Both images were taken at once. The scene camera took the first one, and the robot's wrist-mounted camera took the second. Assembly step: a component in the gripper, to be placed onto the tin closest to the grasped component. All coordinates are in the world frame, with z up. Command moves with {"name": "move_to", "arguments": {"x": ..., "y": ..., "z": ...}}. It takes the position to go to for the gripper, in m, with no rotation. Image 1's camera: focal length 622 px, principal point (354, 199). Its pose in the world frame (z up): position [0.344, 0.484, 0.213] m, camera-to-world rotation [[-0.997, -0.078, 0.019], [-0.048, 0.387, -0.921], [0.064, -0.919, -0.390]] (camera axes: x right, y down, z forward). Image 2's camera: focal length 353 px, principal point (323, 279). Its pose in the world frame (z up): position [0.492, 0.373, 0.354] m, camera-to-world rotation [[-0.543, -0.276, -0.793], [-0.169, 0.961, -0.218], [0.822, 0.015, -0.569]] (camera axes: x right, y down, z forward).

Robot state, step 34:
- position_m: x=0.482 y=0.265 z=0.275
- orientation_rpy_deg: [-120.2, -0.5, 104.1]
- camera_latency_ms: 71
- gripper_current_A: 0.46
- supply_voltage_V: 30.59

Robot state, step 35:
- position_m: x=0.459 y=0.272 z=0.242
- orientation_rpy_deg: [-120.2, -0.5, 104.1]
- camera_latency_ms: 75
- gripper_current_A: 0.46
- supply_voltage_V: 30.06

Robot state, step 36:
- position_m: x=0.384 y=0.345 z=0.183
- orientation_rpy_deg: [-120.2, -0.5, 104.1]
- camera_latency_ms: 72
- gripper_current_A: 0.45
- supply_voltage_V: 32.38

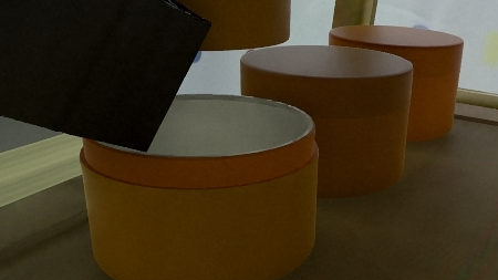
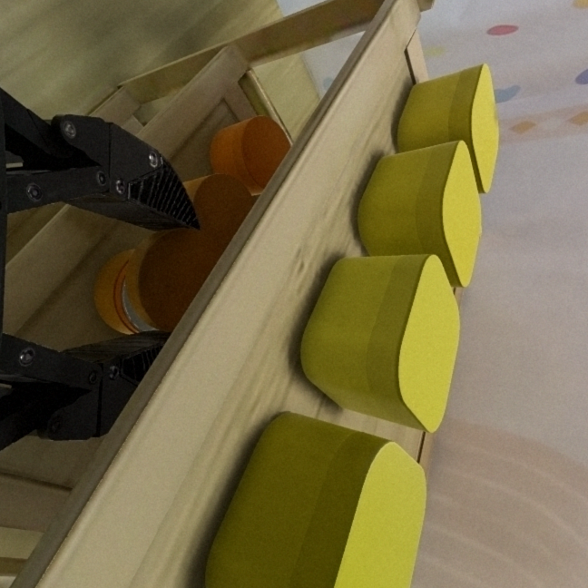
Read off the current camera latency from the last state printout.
72 ms

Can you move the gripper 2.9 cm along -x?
{"name": "move_to", "arguments": {"x": 0.355, "y": 0.345, "z": 0.183}}

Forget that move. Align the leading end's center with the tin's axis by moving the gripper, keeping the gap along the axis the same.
{"name": "move_to", "arguments": {"x": 0.376, "y": 0.350, "z": 0.183}}

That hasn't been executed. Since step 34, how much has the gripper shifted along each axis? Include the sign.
x=-0.098 y=0.080 z=-0.092
